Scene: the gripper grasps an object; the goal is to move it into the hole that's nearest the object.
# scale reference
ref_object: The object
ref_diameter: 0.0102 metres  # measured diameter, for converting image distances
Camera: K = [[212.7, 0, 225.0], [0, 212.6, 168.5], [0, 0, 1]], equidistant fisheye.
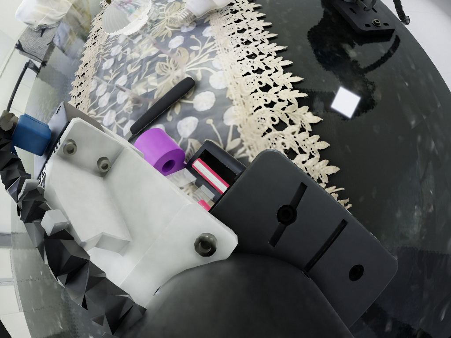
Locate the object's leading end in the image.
(197, 202)
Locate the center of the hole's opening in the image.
(168, 166)
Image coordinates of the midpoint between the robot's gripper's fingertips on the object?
(241, 246)
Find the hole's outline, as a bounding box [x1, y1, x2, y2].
[161, 159, 175, 172]
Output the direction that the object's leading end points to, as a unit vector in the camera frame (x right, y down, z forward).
[-0.68, -0.65, 0.34]
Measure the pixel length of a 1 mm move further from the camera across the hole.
0.6
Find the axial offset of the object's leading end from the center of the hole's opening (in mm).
47.0 mm
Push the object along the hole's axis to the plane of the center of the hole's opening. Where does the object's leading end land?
(163, 165)
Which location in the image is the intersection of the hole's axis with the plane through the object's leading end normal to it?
(202, 202)
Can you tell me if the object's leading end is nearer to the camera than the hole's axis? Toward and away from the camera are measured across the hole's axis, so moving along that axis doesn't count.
Yes
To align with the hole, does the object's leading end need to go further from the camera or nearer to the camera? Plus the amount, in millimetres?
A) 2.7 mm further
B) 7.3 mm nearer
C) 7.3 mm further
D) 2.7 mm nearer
C
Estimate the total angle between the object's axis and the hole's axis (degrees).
0°
